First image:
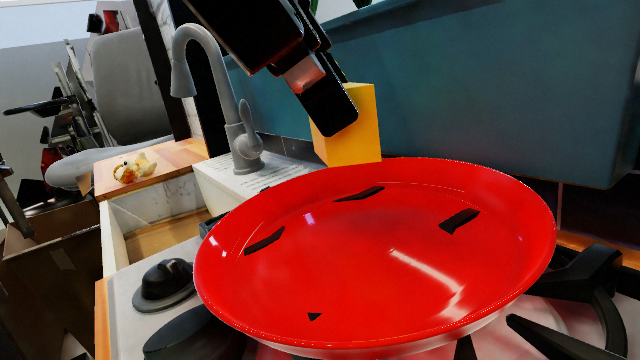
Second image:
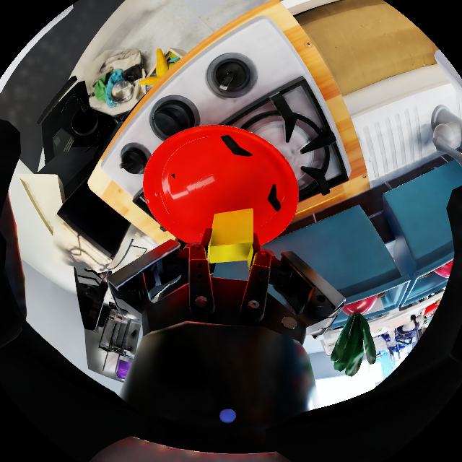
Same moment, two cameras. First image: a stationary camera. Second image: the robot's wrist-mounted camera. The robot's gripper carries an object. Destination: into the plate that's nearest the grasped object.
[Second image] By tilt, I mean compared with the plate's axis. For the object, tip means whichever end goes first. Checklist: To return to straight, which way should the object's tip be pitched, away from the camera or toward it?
The tip should be pitched 2° away from the camera.
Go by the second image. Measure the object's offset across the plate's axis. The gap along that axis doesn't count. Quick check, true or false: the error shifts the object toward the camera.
True
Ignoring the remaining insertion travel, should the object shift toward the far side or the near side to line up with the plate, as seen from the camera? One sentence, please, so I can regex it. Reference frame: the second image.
It should shift toward the far side.
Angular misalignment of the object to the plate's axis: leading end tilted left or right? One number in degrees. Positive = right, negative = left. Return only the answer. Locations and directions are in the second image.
-1
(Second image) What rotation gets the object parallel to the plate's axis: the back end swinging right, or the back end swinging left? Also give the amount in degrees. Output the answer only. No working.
left, 1 degree
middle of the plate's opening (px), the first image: (358,212)
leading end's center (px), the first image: (344,156)
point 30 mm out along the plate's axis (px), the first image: (349,162)
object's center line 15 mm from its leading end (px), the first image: (341,131)
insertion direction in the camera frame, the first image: [0.19, 0.92, 0.34]
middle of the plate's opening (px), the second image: (217,204)
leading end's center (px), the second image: (232,220)
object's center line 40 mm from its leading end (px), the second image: (229,253)
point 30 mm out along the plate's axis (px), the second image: (213,222)
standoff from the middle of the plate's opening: 28 mm
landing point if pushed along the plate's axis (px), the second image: (234,203)
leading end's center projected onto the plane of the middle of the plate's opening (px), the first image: (352,199)
